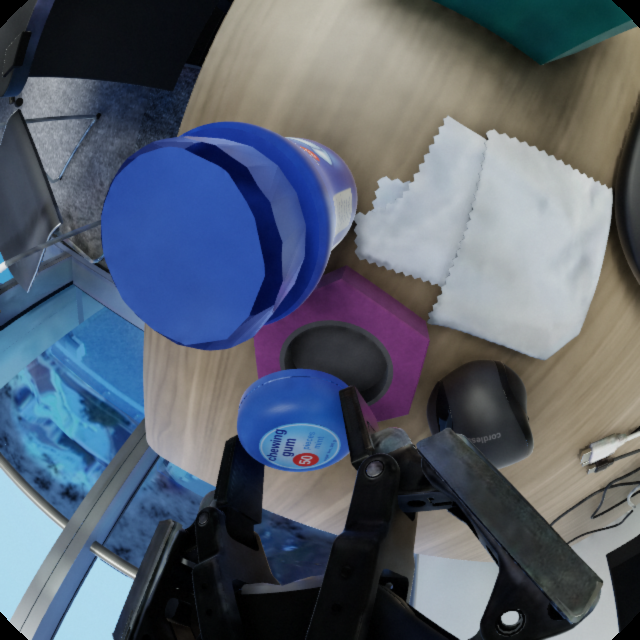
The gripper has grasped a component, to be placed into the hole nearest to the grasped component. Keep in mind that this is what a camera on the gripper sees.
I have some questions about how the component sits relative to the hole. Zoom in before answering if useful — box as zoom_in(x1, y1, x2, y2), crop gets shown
zoom_in(160, 260, 400, 500)
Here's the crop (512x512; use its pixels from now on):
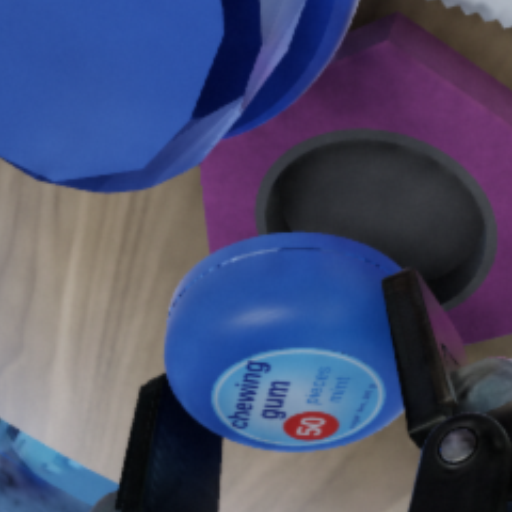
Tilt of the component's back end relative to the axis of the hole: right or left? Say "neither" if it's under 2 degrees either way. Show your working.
Leading end at [295, 325]
20 mm back along its center line: [298, 398]
If it were straight, that would be at [270, 396]
The difference has a component of 27.9 px right
At about 5.16 px/mm, that's 27.9 / 5.16 = 5.4 mm
Its back end leans asin(5.4 / 20) = 16° that way, so its leading end points left
Final answer: right
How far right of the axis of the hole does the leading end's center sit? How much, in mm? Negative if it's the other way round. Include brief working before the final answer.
Leading end at [295, 325], hole at [373, 237]
Gap along the axis ≈ 34.5 mm
Pushed straight in, it lands at [329, 228]
Its miss has a component of 43.7 px left
Scale that way ≈ 3.9 px/mm
Offset = 43.7 / 3.9 = 11.2 mm
Final answer: -11.2
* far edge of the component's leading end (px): [277, 397]
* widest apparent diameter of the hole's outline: 224 px
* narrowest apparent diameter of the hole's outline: 172 px
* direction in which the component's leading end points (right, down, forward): [-0.08, -0.49, 0.87]
